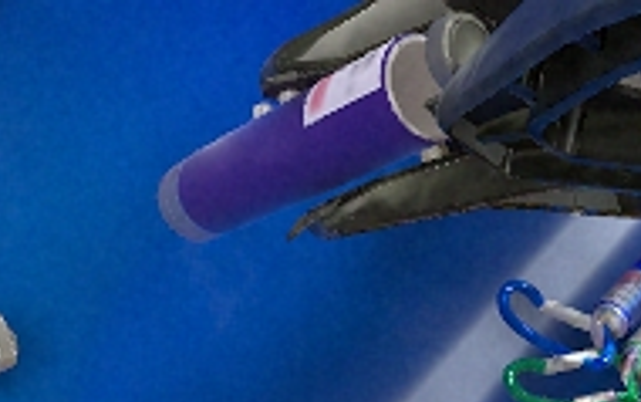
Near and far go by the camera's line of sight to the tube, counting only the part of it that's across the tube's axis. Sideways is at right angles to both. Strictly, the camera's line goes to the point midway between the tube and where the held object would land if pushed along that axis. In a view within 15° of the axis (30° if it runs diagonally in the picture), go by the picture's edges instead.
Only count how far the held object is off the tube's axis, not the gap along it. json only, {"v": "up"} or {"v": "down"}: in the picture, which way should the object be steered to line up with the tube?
{"v": "down"}
